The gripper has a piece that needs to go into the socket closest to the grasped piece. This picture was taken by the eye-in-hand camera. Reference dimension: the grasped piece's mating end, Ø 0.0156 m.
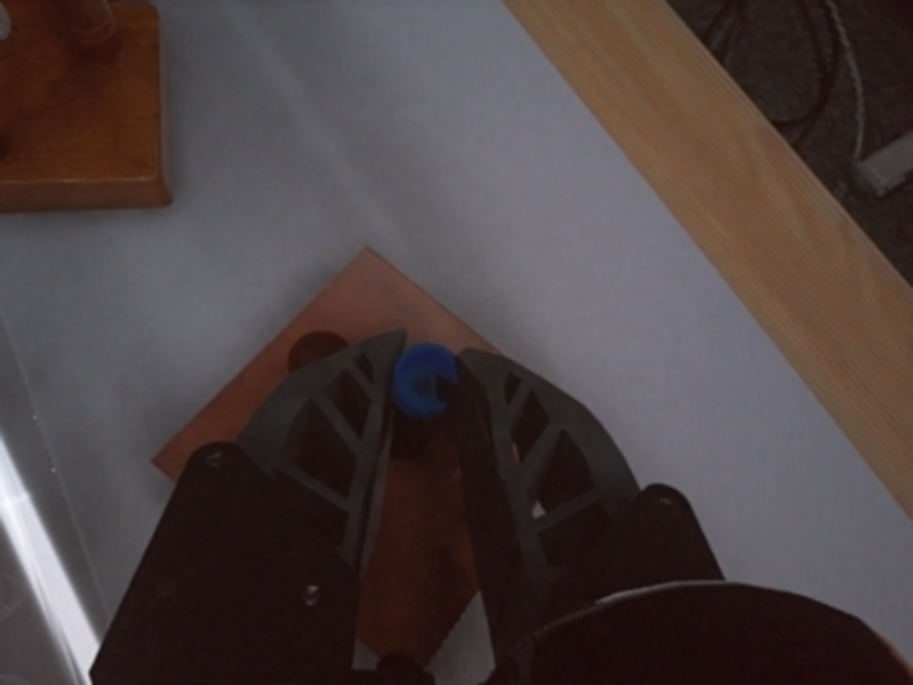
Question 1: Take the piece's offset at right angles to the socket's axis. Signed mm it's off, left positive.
-4.2 mm
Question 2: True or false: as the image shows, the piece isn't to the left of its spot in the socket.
True
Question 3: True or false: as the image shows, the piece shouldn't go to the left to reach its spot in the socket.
False
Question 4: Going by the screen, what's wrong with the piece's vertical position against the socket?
It's high
